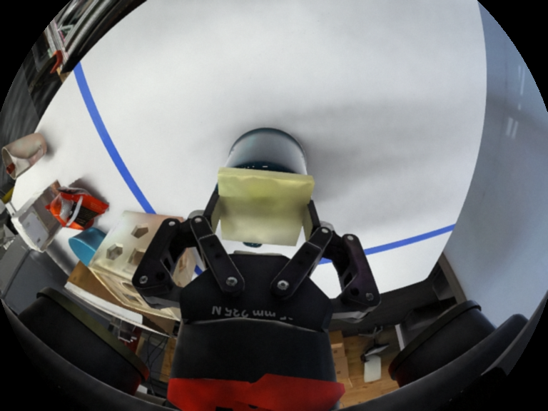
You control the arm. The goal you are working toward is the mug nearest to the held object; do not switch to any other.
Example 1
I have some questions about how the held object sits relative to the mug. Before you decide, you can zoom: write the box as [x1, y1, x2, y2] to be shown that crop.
[180, 140, 350, 310]
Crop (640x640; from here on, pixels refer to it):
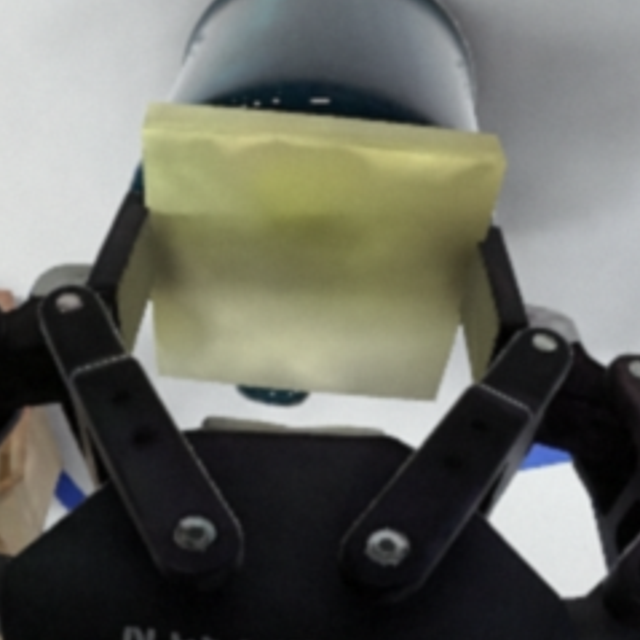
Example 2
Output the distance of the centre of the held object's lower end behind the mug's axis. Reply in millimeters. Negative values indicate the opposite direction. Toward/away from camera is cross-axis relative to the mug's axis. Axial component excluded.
-4.4
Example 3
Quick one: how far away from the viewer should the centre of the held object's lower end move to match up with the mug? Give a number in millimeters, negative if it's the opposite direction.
+4.4
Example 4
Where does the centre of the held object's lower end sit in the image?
(307,254)
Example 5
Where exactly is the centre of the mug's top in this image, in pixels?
(305,261)
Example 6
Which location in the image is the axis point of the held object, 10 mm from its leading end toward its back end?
(304,281)
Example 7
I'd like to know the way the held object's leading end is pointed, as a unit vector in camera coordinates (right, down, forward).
[0.02, -0.62, 0.78]
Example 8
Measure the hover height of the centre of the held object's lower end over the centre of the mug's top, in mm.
2.5
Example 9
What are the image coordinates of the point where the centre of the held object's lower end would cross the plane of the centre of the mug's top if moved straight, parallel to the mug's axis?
(307,248)
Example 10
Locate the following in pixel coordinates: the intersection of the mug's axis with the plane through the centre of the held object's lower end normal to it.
(305,268)
